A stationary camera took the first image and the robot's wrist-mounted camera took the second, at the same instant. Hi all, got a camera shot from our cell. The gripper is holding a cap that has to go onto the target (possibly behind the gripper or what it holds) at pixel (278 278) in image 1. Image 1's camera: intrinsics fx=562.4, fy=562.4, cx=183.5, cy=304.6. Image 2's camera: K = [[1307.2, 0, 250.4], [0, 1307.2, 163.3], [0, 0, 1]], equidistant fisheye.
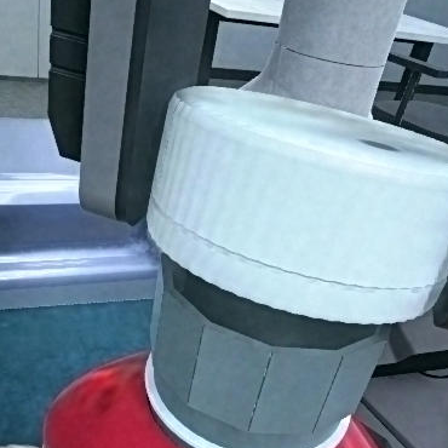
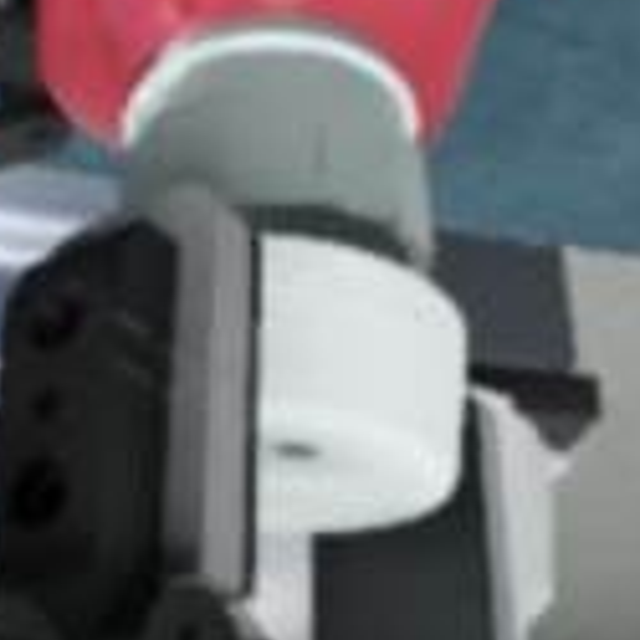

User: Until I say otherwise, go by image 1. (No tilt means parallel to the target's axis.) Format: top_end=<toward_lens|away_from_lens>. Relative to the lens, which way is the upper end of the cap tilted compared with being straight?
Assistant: top_end=away_from_lens
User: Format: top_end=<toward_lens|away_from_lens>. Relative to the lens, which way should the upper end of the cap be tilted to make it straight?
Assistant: top_end=toward_lens
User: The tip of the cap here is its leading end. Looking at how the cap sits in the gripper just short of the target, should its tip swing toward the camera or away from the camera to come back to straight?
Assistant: Its tip should swing 7.5° away from the camera.
